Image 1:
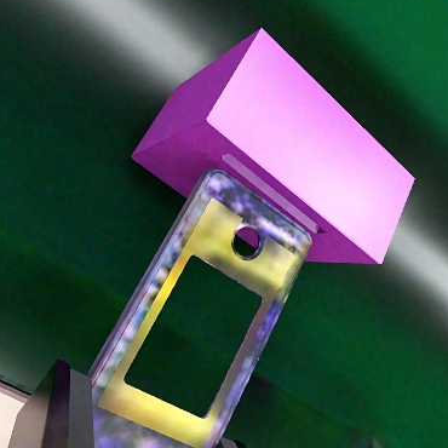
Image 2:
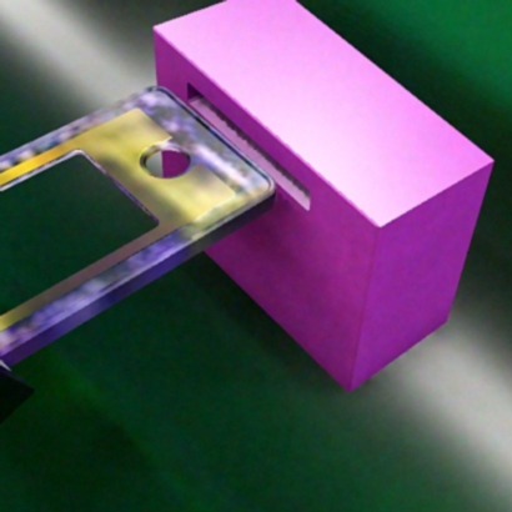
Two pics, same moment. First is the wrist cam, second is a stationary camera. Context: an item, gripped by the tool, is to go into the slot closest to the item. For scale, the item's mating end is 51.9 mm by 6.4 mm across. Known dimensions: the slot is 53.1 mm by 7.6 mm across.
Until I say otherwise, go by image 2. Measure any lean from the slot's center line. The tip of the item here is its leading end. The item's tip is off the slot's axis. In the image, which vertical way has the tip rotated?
Up
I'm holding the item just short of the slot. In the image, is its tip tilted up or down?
Up
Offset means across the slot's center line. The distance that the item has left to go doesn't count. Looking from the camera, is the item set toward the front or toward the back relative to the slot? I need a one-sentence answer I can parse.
It is set toward the back.
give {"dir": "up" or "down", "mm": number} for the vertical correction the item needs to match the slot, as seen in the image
{"dir": "down", "mm": 4.2}
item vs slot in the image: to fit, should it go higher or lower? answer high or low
low
